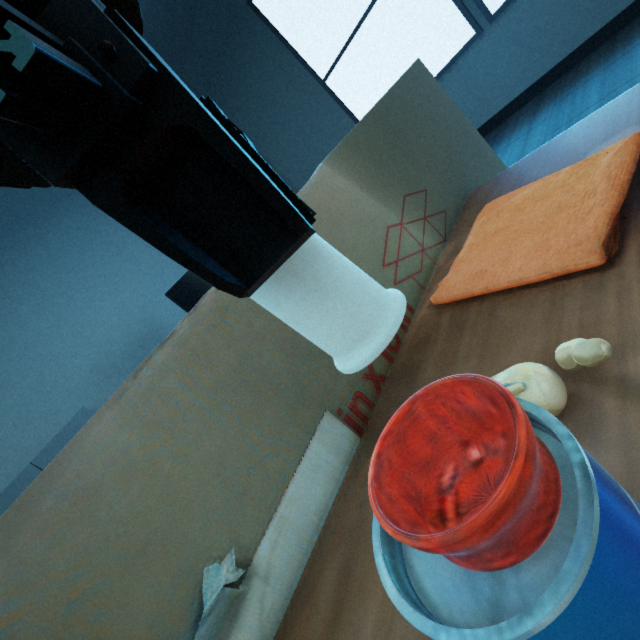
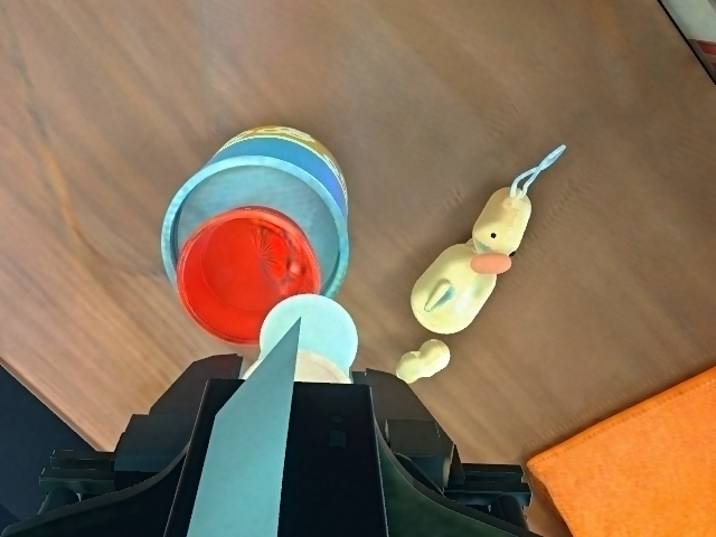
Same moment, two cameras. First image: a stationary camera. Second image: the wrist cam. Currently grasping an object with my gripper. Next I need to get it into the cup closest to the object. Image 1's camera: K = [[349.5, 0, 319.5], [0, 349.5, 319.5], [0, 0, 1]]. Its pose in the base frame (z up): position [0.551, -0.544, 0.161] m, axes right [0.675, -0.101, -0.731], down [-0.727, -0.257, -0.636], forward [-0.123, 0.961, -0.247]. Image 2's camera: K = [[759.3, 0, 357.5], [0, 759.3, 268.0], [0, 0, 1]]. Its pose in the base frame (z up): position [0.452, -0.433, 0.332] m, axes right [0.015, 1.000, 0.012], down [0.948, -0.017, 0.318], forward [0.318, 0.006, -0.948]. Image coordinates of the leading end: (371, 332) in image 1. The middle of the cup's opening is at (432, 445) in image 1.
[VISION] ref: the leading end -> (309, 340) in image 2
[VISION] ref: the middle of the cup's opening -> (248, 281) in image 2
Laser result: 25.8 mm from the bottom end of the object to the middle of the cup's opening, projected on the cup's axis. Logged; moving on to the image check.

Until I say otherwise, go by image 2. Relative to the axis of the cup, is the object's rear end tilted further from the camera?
No
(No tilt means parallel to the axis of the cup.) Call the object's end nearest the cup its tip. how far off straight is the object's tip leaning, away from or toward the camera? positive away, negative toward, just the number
+4°
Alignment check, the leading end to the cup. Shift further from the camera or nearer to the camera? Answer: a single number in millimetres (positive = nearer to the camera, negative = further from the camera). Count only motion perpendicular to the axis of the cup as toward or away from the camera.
+4
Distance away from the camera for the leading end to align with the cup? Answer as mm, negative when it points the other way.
-4
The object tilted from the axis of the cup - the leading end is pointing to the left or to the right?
Right
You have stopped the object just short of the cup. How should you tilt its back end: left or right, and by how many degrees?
Right, 2°
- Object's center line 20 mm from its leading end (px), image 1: (318, 292)
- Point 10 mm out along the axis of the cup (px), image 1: (406, 424)
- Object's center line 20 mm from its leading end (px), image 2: (304, 364)
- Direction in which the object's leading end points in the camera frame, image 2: [0.00, -0.24, 0.97]
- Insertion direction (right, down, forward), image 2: [-0.01, -0.32, 0.95]
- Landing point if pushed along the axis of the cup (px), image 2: (312, 308)
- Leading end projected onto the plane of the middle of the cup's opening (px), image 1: (428, 384)
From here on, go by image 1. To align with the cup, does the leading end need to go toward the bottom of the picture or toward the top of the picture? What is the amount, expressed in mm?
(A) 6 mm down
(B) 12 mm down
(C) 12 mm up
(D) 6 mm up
B
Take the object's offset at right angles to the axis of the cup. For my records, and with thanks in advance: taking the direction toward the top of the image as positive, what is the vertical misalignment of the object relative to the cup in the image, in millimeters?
+12 mm
